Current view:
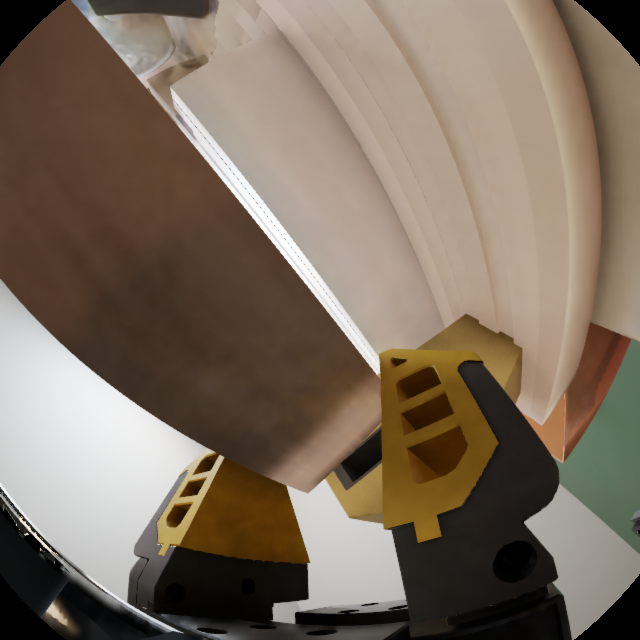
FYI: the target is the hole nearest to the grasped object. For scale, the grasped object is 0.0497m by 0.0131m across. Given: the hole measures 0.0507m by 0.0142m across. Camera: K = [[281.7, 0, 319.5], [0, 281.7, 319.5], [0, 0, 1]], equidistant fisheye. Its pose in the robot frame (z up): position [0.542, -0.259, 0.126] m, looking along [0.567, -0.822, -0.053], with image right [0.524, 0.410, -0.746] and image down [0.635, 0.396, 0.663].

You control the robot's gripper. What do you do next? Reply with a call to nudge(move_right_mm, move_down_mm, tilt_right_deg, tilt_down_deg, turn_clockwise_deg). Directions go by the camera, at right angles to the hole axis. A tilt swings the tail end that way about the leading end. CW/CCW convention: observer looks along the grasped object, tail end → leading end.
nudge(2.6, -12.7, 1, 2, 6)

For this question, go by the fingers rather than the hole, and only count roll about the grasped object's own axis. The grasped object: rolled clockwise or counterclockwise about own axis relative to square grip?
Counterclockwise

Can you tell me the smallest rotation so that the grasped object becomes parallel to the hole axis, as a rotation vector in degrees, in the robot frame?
[0, 0, -2]

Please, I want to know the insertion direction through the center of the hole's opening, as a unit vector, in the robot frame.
[1.00, 0.00, 0.00]

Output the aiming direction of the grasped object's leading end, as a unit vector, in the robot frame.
[1.00, 0.03, 0.00]

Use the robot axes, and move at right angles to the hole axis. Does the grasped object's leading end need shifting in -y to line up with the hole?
Yes

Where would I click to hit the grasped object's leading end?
(344, 441)

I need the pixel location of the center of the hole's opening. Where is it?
(383, 442)

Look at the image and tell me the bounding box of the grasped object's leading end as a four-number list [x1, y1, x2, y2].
[293, 387, 399, 494]

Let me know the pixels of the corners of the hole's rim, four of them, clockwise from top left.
(340, 463), (411, 400), (428, 416), (353, 482)

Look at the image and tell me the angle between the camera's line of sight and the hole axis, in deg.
29°

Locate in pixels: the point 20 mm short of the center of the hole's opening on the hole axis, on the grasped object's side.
(368, 428)

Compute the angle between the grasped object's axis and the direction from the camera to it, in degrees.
36°

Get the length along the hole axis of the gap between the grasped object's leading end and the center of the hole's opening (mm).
39.8 mm

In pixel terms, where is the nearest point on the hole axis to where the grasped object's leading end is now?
(348, 411)

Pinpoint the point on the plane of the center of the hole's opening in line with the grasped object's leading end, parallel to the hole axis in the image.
(381, 465)
